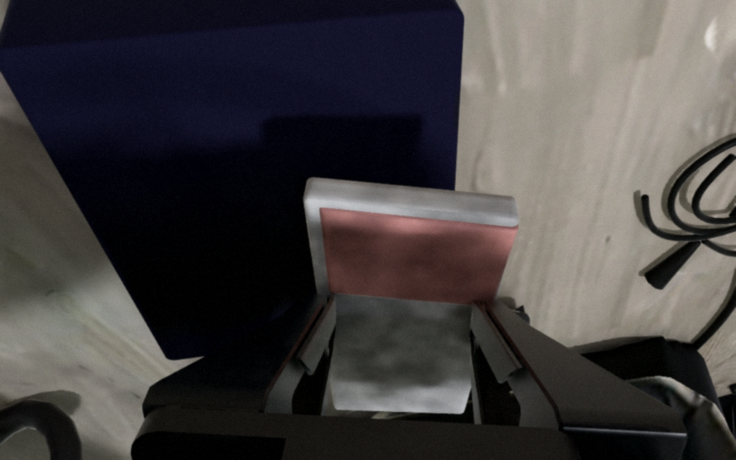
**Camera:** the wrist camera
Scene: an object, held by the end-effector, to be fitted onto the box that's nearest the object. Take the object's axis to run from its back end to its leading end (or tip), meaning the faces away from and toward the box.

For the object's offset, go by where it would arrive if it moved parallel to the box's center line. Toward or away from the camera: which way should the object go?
Away from the camera
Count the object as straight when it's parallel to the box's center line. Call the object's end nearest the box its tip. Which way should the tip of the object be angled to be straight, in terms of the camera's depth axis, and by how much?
Toward the camera, 6°
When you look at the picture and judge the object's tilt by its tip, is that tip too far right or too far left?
The tip is too far right.
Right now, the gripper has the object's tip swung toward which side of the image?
Right
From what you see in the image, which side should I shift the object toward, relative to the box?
The left
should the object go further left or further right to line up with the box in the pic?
further left
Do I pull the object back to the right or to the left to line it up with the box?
left
